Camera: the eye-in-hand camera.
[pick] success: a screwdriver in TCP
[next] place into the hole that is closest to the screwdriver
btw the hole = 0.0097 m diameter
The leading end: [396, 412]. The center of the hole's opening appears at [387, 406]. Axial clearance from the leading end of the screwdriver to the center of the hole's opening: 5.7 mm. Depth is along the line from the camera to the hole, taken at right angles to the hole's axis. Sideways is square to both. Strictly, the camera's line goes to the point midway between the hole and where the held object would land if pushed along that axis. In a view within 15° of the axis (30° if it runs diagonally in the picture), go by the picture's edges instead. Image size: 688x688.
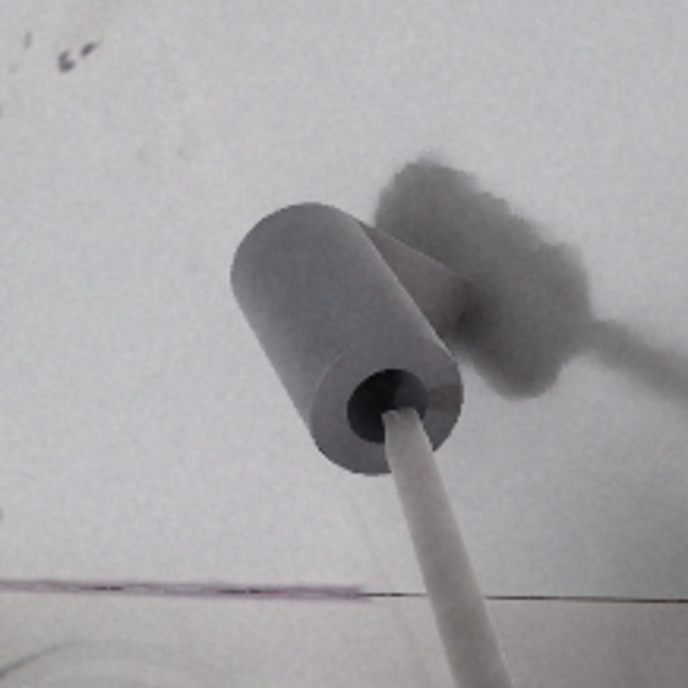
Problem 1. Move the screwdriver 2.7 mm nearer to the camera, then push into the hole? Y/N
No. That move goes the wrong way. Tilt the screwdriver's tail end 6° to the right and 14° further from the camera, pivoting on its leading end. Shift the screwdriver 2.7 mm further from the camera. Then slide it straight in.
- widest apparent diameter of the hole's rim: 85 px
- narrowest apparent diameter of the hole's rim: 70 px
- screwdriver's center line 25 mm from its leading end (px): [425, 502]
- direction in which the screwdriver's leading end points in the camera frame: [-0.04, -0.26, 0.97]
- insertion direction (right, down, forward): [-0.25, -0.40, 0.88]
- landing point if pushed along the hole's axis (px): [380, 387]
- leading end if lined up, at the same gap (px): [403, 431]
